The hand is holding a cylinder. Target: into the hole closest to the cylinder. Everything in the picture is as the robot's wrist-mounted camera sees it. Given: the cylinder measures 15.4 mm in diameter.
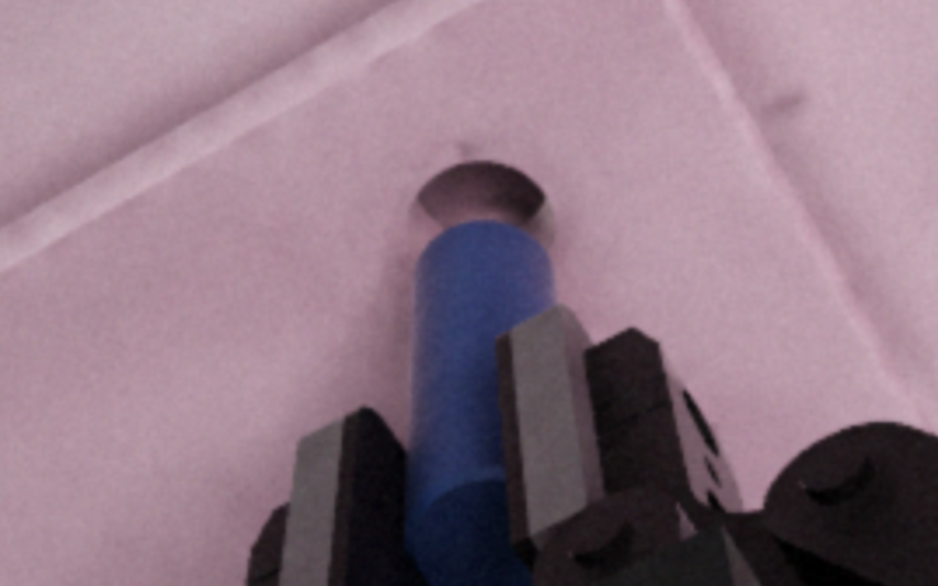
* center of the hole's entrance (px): x=481, y=229
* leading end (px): x=483, y=281
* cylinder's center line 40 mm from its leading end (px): x=490, y=489
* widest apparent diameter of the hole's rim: 145 px
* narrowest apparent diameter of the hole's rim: 131 px
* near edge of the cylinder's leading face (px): x=484, y=216
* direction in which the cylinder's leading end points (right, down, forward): [0.00, -0.49, 0.87]
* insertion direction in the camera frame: [0.02, -0.48, 0.88]
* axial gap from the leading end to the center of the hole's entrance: 9 mm
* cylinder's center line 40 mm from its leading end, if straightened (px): x=480, y=484
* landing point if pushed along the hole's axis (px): x=484, y=244
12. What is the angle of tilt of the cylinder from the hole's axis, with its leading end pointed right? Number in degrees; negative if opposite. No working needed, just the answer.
-1
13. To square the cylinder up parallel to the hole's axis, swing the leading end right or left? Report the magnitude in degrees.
right, 1°
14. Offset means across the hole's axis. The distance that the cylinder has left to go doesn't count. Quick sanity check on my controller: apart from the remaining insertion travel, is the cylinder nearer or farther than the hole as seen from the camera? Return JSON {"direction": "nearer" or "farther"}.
{"direction": "farther"}
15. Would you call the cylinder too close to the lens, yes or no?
No
